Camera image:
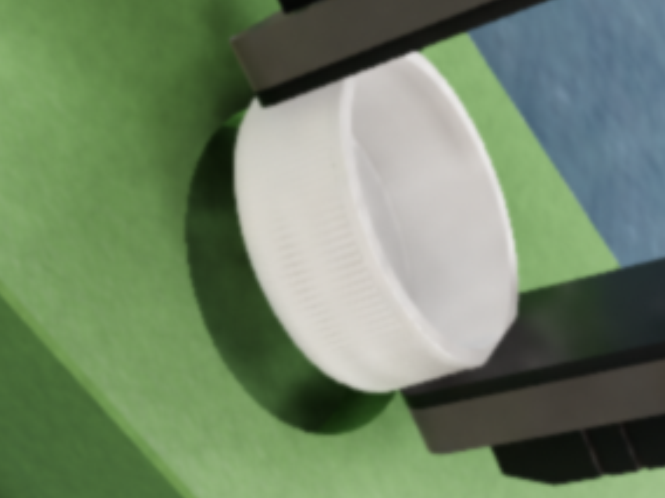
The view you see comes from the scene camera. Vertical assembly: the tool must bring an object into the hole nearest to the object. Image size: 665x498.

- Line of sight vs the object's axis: 62°
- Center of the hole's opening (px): (309, 268)
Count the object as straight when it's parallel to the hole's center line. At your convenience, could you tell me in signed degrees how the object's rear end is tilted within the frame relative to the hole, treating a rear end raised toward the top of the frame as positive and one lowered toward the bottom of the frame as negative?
+3°
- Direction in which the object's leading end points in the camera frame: [-0.87, 0.27, 0.41]
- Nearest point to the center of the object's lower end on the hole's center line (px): (332, 261)
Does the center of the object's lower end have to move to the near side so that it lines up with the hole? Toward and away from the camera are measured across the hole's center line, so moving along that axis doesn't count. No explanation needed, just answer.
No
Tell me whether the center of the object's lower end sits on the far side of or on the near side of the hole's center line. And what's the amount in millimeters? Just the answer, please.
Near side, 0.9 mm
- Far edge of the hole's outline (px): (405, 239)
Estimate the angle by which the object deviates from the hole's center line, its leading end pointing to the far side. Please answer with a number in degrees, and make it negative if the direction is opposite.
-11
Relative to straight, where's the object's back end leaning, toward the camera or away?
It's leaning away from the camera.
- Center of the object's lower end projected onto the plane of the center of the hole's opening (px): (296, 248)
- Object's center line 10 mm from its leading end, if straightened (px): (399, 217)
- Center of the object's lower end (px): (319, 241)
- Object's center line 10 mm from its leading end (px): (408, 209)
